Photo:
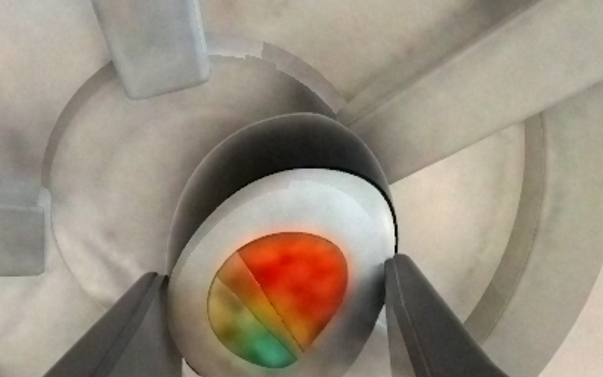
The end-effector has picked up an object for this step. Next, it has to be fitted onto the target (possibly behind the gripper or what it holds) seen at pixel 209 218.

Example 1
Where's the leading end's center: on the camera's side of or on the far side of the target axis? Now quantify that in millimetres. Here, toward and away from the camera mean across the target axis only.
Camera's side, 2.9 mm
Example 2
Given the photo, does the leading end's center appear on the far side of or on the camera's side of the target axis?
Camera's side
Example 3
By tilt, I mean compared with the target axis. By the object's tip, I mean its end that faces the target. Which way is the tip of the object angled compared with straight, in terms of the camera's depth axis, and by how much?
Away from the camera, 5°
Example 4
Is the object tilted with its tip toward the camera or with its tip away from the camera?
It's tilted 5° with its tip away from the camera.
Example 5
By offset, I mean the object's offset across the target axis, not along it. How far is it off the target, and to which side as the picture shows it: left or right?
9.5 mm to the right
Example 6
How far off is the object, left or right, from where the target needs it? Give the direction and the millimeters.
9.5 mm right
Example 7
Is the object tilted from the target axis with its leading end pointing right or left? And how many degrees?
Right, 1 degree
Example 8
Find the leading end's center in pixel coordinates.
[278, 228]
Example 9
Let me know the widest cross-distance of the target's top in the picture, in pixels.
237 px
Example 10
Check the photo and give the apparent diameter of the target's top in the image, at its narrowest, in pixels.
215 px
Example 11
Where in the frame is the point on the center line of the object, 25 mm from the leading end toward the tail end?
[291, 303]
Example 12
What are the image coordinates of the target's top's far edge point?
[226, 321]
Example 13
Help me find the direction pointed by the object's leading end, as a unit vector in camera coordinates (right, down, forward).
[-0.03, -0.36, 0.93]
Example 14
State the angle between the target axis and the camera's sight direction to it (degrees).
24 degrees
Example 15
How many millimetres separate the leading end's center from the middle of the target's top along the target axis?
13.2 mm
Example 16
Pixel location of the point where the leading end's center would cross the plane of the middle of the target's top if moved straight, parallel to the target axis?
[270, 191]
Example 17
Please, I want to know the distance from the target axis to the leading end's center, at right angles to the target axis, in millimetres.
9.9 mm
